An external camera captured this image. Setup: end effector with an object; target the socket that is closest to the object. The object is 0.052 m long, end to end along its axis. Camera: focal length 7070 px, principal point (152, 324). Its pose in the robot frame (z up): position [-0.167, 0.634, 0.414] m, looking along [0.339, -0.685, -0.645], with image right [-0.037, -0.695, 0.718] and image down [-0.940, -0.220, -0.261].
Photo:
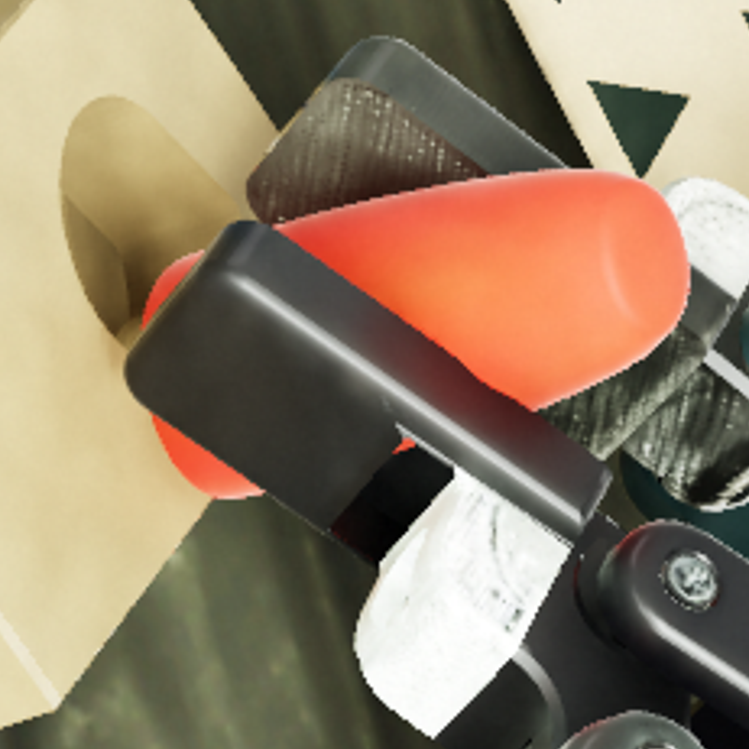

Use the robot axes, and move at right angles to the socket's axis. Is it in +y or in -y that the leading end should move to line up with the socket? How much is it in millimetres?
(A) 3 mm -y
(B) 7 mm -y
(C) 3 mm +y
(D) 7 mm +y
D

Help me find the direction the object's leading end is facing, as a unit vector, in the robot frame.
[0.08, -0.06, -1.00]

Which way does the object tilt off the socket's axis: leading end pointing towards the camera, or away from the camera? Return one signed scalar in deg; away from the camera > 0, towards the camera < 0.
+5

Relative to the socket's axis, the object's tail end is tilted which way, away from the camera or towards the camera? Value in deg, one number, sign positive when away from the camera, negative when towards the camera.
-5

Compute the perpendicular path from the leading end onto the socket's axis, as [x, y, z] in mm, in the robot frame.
[12.0, 7.1, 0.0]

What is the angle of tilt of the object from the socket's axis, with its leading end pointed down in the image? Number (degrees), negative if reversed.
-2

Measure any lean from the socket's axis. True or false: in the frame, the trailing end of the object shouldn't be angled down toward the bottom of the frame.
True

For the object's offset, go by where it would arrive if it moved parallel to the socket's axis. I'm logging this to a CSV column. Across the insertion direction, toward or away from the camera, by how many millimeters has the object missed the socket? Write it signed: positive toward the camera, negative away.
-1

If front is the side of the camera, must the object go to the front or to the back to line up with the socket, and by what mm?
To the front, 1 mm.
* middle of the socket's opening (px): (150, 230)
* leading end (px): (224, 378)
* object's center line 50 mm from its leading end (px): (654, 256)
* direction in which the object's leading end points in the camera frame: [-0.68, 0.20, 0.71]
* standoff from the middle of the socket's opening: 1 mm
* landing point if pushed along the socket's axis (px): (214, 382)
